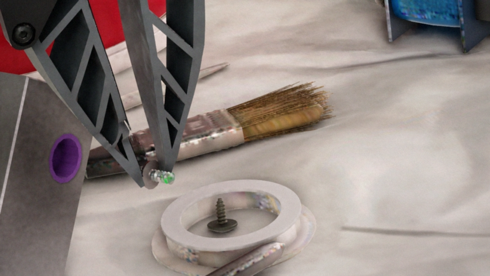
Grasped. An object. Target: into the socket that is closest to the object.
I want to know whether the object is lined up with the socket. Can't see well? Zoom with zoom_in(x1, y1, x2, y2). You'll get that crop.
zoom_in(0, 40, 230, 270)
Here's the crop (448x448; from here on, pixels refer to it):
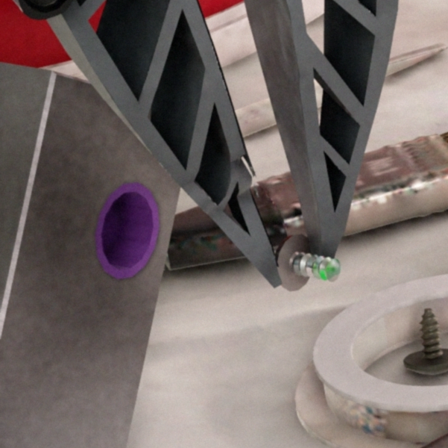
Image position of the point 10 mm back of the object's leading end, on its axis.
[337, 271]
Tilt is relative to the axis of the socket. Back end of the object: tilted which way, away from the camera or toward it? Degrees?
Toward the camera, 3°
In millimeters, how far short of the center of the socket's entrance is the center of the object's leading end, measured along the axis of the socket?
25 mm
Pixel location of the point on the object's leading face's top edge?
[289, 233]
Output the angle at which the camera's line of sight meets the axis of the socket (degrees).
51°
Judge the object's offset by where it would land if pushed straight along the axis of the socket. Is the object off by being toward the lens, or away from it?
Away from the lens, 5 mm.
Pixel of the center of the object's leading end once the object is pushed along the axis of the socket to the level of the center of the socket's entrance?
[150, 234]
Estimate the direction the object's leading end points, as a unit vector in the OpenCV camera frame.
[-0.79, -0.14, 0.59]
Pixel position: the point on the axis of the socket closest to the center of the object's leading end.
[262, 257]
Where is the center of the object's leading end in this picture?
[284, 260]
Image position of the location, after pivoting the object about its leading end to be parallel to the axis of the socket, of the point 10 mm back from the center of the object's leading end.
[340, 271]
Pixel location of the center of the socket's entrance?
[127, 230]
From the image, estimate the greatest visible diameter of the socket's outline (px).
80 px
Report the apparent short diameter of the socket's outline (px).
49 px
